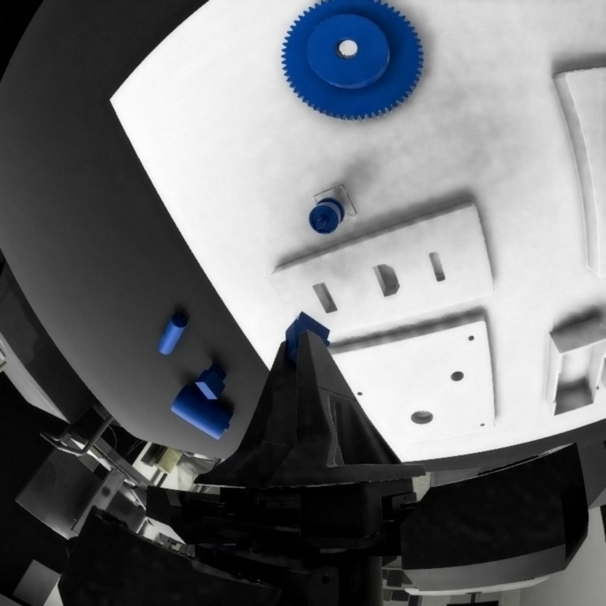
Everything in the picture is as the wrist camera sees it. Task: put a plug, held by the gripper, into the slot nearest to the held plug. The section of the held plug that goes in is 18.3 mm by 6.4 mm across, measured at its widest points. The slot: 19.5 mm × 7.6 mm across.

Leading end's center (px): [312, 324]
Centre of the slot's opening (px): [325, 298]
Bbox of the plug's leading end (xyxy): [295, 310, 330, 337]
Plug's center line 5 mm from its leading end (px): [310, 330]
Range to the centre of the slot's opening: 17.0 cm
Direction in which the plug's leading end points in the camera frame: [0.26, -0.54, 0.80]
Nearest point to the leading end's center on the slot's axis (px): [316, 317]
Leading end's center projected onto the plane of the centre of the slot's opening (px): [321, 304]
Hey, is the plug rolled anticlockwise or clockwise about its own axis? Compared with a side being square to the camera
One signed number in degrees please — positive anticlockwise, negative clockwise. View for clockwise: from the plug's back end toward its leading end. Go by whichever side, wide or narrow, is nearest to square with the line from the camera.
-16.2
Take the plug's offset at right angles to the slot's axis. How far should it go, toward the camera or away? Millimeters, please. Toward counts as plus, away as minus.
+5.3 mm
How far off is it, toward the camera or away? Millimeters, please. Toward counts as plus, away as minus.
-5.3 mm
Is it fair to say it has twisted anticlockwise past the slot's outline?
Yes
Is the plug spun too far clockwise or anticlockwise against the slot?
anticlockwise
